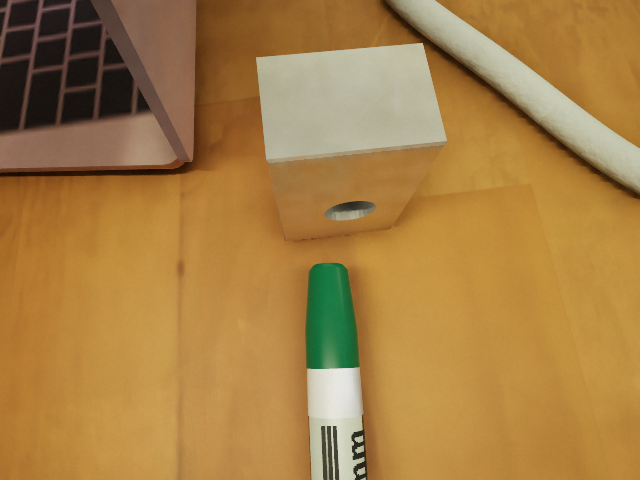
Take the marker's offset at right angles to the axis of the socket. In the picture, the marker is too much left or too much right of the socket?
Too much left
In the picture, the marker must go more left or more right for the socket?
More right
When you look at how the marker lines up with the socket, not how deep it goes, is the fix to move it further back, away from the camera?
No
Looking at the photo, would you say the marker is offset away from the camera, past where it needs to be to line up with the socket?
Yes
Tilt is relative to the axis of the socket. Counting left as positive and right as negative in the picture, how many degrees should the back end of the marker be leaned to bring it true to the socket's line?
-5.8°
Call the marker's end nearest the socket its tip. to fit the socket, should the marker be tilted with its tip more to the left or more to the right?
left
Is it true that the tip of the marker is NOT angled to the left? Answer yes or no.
yes
